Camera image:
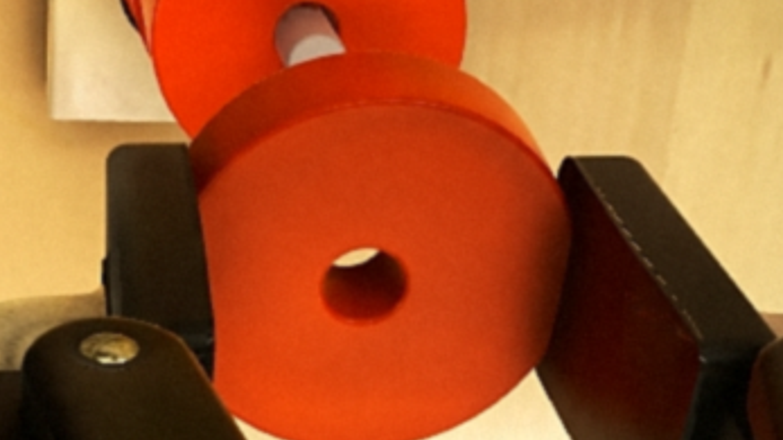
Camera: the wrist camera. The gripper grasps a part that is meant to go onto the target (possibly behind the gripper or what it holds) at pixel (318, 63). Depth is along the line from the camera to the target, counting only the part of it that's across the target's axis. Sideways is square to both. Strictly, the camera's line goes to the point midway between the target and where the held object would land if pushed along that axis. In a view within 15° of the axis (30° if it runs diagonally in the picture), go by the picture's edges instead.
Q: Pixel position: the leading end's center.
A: x=355, y=229
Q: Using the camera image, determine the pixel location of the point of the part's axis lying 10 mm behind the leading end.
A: x=372, y=285
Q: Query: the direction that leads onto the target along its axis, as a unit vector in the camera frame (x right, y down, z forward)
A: [-0.09, -0.41, 0.91]
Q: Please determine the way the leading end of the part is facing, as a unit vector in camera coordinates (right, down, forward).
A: [-0.06, -0.52, 0.85]
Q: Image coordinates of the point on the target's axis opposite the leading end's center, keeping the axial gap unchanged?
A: x=379, y=175
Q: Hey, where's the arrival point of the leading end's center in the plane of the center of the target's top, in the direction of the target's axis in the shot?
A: x=298, y=110
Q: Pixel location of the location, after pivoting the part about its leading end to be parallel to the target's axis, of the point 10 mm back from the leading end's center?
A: x=376, y=273
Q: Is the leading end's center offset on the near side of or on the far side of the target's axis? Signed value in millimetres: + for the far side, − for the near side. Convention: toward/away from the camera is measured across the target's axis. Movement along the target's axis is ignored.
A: 4
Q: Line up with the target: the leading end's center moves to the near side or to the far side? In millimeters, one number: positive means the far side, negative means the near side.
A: -4
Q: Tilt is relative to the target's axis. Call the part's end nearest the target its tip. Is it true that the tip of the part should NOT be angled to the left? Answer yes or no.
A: no
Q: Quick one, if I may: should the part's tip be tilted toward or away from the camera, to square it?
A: Away
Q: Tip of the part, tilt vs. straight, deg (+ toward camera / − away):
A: 5°
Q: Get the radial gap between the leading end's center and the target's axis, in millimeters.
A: 6
